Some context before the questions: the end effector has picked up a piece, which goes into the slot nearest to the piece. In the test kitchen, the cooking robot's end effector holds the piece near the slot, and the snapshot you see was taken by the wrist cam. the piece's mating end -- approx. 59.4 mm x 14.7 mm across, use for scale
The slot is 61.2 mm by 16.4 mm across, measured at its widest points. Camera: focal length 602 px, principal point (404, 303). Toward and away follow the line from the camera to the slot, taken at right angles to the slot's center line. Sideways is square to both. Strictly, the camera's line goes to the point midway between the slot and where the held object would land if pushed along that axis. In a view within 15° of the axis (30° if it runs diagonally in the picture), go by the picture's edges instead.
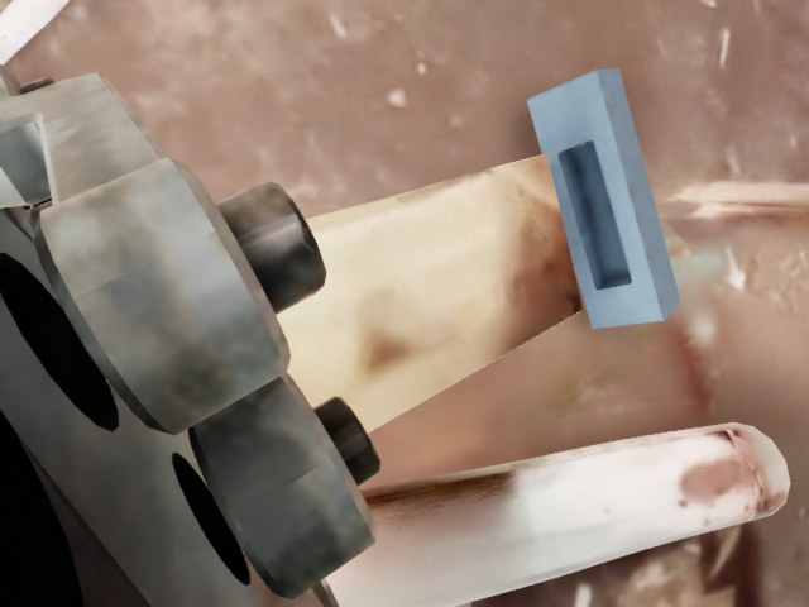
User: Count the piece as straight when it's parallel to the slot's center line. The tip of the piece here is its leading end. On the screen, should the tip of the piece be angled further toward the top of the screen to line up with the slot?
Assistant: Yes
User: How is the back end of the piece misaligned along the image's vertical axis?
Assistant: Tilted up
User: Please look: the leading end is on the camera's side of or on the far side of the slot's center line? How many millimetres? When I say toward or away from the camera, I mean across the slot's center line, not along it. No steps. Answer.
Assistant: 1.7 mm to the far side
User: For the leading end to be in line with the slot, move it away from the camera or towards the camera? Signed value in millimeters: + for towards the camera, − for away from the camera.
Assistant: 1.7
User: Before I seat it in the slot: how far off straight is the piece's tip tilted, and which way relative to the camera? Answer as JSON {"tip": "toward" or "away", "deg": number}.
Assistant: {"tip": "toward", "deg": 7}
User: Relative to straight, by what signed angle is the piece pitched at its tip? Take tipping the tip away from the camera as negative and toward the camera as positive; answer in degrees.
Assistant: +7°
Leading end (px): (551, 235)
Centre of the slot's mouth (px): (594, 217)
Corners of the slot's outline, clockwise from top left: (556, 152), (593, 139), (633, 284), (595, 290)
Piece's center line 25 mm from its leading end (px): (511, 251)
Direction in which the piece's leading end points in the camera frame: [0.72, -0.29, 0.63]
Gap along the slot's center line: 36.0 mm
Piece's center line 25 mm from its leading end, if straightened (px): (519, 252)
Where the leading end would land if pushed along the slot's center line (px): (589, 216)
